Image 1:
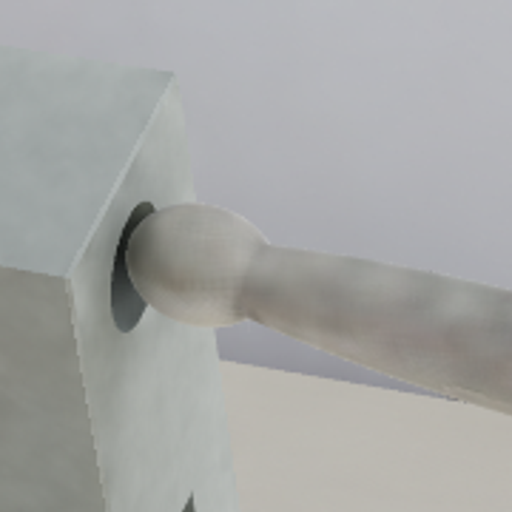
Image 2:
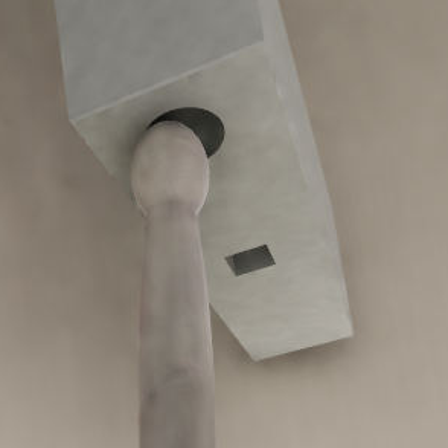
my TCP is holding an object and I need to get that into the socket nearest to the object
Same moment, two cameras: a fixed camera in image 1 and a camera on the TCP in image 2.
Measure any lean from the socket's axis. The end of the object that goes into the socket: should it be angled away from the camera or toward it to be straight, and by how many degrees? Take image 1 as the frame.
Toward the camera, 4°
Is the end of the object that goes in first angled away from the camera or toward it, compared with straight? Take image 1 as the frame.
away
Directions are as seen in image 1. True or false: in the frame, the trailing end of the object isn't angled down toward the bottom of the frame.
False
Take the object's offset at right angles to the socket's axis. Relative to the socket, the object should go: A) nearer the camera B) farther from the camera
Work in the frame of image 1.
B
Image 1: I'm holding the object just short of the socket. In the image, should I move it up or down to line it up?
down
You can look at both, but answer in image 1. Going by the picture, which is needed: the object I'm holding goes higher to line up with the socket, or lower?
lower
